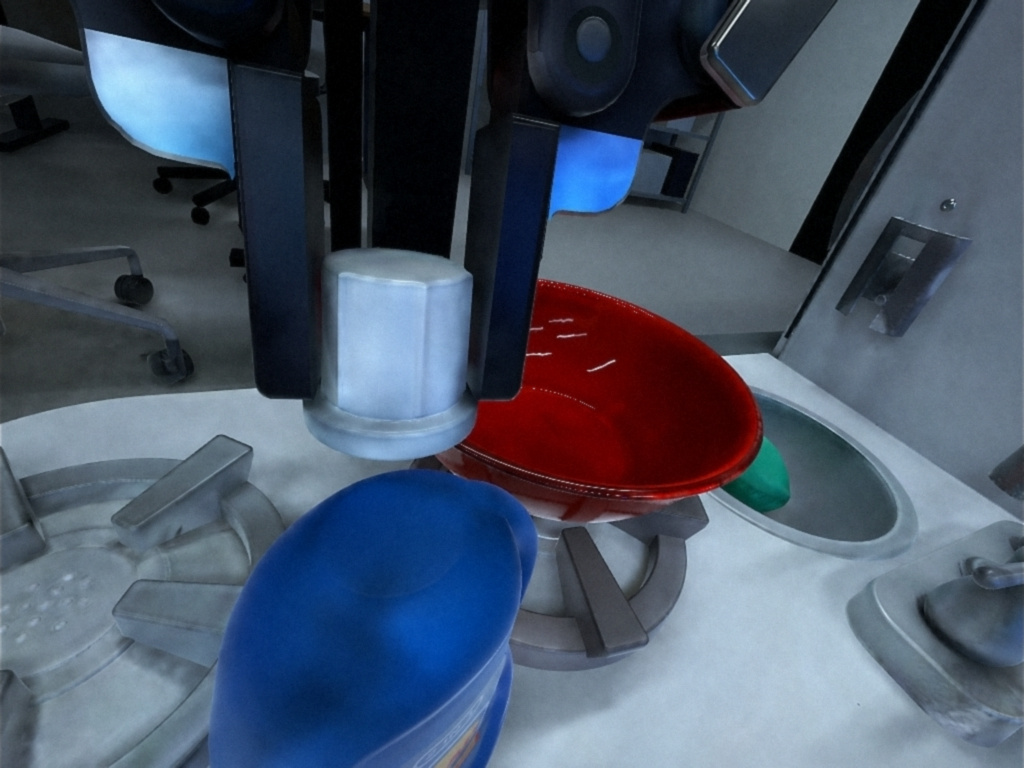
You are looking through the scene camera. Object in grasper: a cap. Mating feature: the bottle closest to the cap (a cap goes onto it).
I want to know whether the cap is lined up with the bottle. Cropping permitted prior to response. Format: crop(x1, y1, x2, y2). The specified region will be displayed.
crop(90, 178, 680, 768)
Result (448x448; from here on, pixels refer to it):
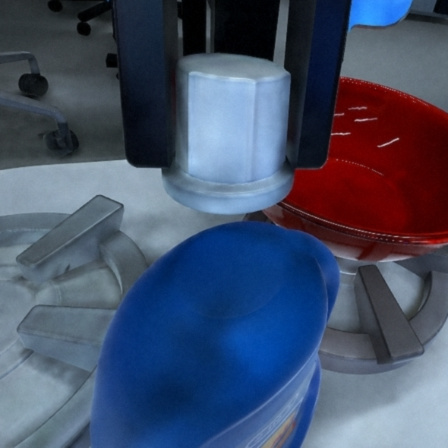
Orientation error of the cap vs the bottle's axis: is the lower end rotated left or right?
right
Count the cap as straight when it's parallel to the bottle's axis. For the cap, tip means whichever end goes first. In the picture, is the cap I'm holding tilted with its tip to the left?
No
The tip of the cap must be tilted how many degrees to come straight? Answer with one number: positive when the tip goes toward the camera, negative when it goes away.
-7.9°
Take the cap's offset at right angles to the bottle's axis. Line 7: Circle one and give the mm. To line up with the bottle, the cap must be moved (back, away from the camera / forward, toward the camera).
Forward, toward the camera, 8.6 mm
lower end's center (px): (230, 178)
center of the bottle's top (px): (232, 267)
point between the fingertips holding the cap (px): (231, 151)
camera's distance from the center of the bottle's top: 8.2 cm
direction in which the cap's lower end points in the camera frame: [-0.14, 0.89, 0.44]
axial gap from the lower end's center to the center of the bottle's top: 17.8 mm
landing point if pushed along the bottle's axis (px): (227, 237)
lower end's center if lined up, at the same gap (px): (237, 207)
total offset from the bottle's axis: 8.7 mm
